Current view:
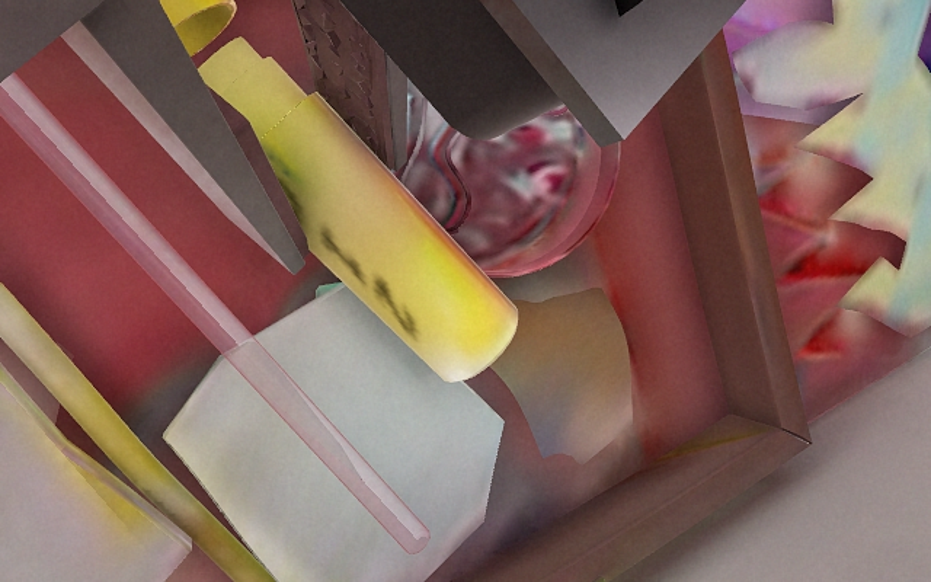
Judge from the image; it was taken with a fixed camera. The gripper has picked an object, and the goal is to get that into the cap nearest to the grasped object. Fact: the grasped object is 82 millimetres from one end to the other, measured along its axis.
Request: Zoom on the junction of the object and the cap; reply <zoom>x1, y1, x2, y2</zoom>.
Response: <zoom>0, 0, 510, 510</zoom>
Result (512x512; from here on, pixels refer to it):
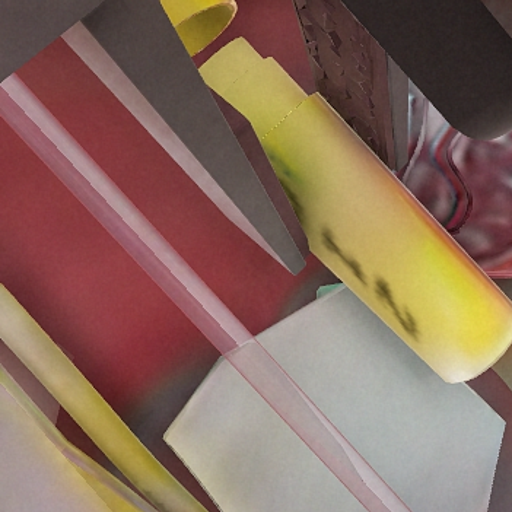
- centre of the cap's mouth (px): (185,40)
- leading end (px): (211,67)
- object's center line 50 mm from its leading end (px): (388,249)
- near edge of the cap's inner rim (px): (174,27)
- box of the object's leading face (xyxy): [177, 36, 243, 98]
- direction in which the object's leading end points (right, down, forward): [-0.65, -0.69, -0.32]
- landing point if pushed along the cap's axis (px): (188,38)
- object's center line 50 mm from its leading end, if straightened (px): (370,268)
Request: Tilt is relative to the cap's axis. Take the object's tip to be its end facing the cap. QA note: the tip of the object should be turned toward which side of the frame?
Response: Right
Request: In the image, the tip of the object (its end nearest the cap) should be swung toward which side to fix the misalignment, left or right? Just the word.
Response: right
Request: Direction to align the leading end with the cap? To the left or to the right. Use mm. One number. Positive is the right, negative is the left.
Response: -0.6
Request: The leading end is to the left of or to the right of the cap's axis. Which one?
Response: right
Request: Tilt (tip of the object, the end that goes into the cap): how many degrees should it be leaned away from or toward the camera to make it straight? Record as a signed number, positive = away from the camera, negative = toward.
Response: 4°
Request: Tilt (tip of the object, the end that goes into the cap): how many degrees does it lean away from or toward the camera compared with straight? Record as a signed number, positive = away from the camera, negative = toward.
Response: -4°
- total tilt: 7°
